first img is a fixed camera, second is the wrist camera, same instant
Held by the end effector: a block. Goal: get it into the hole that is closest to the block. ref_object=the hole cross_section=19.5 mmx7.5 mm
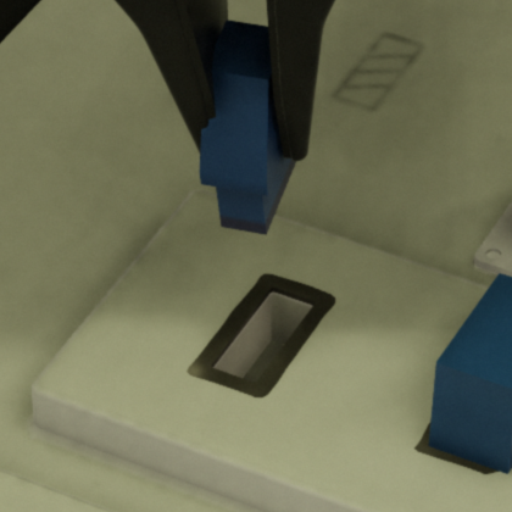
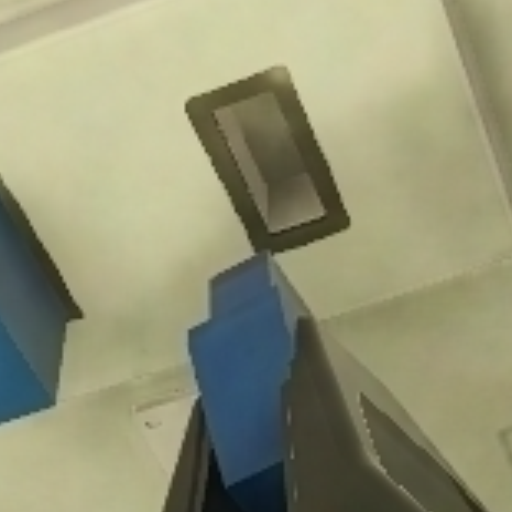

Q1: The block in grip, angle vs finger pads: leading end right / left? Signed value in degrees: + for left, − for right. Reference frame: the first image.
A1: 1

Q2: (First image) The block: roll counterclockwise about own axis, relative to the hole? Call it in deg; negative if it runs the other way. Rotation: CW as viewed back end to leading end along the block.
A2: 10

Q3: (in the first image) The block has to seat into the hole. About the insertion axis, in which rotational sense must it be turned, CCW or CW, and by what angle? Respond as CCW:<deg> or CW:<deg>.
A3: CW:10

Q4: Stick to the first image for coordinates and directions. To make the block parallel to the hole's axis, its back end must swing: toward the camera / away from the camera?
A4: away

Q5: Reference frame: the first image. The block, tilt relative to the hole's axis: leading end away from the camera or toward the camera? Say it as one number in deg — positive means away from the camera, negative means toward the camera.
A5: 6

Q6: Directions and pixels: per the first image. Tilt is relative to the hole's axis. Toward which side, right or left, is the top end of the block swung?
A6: left

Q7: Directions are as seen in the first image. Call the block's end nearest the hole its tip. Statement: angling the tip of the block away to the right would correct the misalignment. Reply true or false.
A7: false

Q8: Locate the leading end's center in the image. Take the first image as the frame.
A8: (263, 183)

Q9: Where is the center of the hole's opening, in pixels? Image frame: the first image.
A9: (263, 333)

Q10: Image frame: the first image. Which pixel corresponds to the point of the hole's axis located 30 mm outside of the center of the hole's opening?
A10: (263, 175)

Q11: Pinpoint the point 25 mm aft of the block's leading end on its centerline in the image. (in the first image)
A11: (247, 53)

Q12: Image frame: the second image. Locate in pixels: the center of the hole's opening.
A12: (271, 166)

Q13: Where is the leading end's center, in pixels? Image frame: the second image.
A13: (286, 332)

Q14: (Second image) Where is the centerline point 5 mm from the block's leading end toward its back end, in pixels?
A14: (288, 361)

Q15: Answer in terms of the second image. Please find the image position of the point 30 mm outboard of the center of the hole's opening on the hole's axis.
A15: (289, 340)

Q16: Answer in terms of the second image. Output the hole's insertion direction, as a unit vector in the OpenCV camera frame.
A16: [-0.10, -0.53, 0.84]

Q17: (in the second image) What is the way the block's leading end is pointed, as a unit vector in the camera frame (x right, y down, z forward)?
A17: [-0.08, -0.42, 0.91]

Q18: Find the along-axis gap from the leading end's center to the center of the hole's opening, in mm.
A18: 28.9 mm

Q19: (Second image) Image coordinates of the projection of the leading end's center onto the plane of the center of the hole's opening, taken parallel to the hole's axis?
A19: (269, 165)

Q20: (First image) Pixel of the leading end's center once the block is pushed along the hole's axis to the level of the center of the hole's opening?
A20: (263, 335)
